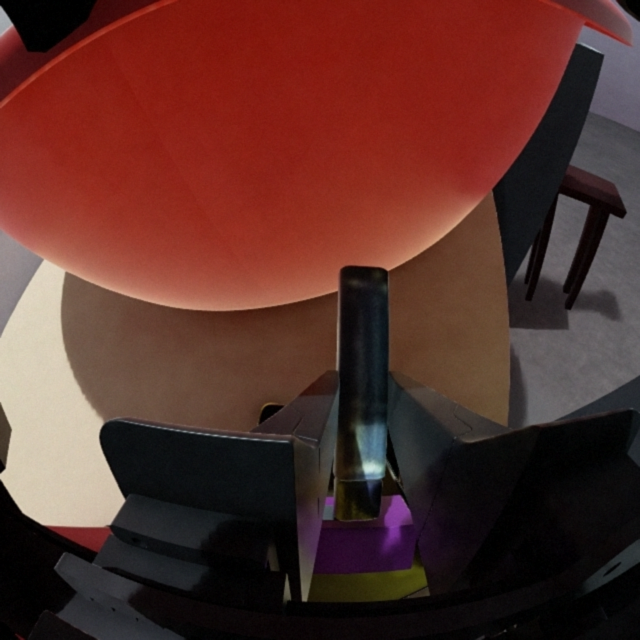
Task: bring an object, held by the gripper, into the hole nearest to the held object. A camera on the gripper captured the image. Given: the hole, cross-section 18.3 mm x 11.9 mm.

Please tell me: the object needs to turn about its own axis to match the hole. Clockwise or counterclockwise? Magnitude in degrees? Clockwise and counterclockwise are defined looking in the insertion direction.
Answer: Clockwise, 4°
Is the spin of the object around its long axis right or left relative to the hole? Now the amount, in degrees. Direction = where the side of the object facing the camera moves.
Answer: Right, 4°
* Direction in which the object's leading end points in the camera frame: [-0.03, 0.99, -0.16]
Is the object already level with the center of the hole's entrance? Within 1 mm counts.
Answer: No
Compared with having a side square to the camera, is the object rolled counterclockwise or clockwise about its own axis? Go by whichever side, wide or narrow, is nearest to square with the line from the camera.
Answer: Counterclockwise
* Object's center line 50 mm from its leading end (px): [362, 381]
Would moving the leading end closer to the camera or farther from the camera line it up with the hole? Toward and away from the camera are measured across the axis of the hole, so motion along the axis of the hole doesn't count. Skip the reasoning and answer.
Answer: Farther
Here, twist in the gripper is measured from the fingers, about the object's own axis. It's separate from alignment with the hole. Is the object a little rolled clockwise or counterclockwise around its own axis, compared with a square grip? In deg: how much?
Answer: Counterclockwise, 5°
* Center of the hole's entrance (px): [337, 512]
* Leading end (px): [356, 516]
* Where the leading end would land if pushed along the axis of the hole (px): [355, 525]
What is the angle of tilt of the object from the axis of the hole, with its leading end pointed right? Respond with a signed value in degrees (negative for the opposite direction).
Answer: 0
